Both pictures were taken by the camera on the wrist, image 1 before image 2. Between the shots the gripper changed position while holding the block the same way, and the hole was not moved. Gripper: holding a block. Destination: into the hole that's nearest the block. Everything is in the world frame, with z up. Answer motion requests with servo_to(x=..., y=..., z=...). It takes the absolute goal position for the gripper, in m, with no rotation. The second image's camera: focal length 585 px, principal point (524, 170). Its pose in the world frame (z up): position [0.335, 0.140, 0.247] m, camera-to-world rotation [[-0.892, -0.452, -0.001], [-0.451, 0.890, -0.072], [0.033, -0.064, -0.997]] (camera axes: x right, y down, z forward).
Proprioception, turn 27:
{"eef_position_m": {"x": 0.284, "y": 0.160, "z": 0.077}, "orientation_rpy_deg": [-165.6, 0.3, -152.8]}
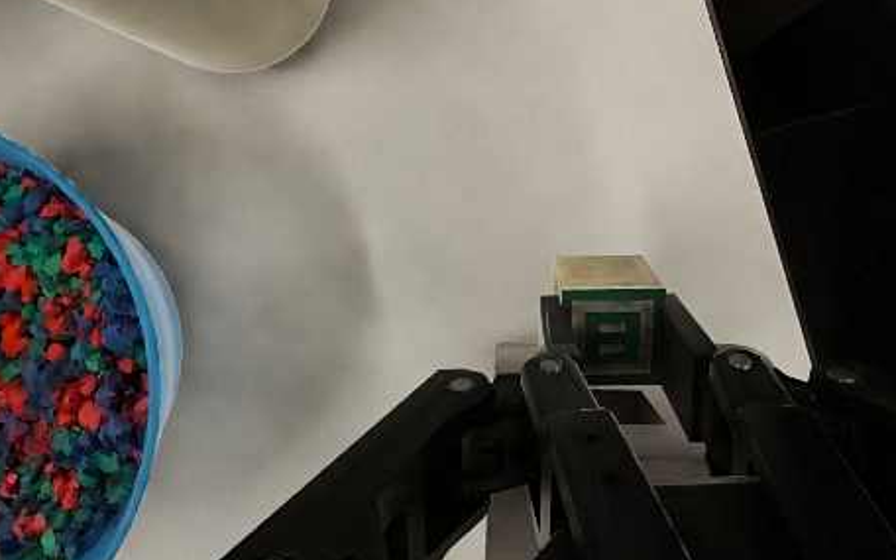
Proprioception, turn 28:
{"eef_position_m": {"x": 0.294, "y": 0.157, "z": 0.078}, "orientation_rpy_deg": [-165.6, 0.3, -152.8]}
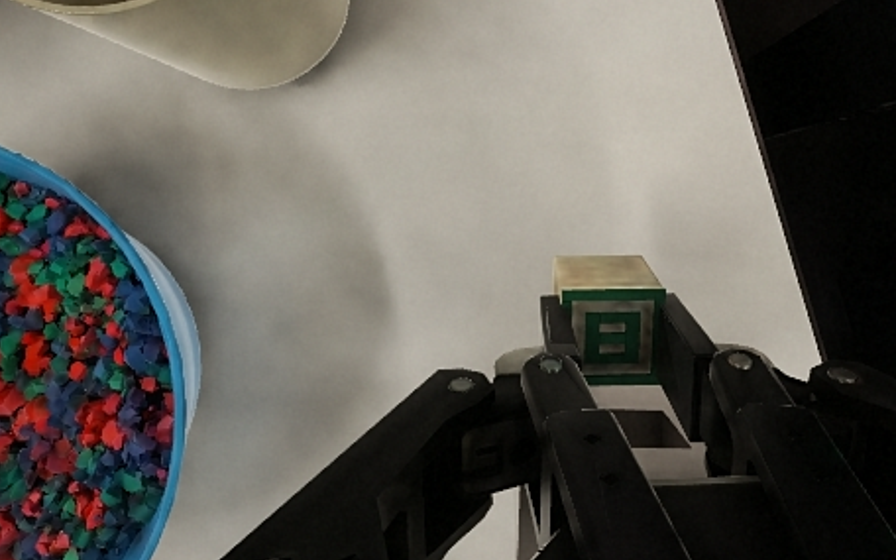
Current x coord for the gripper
0.294
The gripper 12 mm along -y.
servo_to(x=0.294, y=0.145, z=0.078)
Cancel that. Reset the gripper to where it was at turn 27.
servo_to(x=0.284, y=0.160, z=0.077)
